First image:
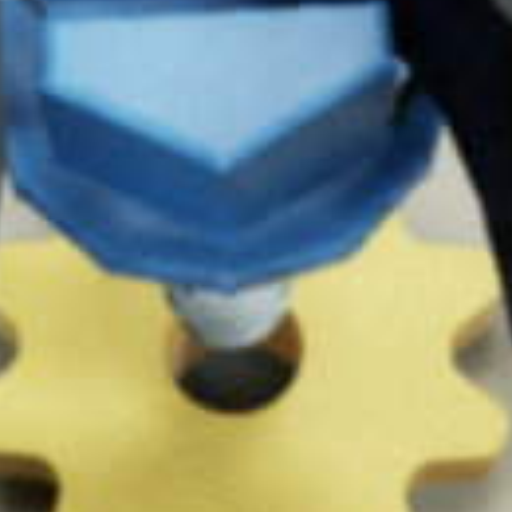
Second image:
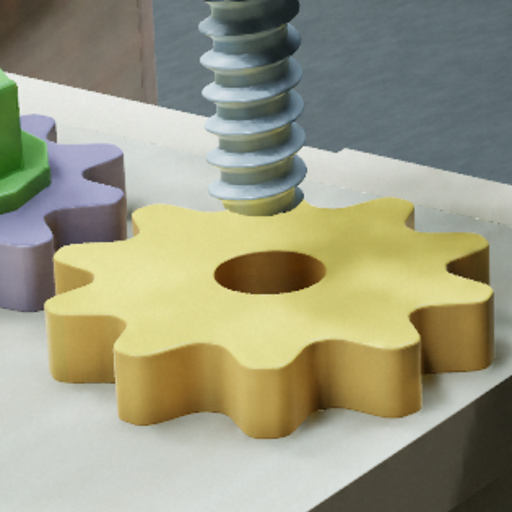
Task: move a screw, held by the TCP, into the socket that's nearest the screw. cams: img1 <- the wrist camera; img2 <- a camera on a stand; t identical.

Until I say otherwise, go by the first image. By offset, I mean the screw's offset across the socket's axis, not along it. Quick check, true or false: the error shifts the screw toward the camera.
False

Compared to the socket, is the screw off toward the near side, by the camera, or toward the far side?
Toward the far side, 2 mm.

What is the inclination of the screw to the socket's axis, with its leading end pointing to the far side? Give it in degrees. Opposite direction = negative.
-1
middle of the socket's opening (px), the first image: (233, 347)
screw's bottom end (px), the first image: (232, 296)
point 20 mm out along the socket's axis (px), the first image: (231, 274)
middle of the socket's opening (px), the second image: (270, 271)
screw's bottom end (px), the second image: (258, 201)
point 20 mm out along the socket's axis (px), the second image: (262, 113)
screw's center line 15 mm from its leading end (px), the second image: (251, 81)
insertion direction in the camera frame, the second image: [0.03, 0.90, 0.44]
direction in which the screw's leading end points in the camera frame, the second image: [0.03, 0.89, 0.45]
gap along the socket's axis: 1.0 cm
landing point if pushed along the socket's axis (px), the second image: (261, 276)
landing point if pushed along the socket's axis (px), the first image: (233, 330)
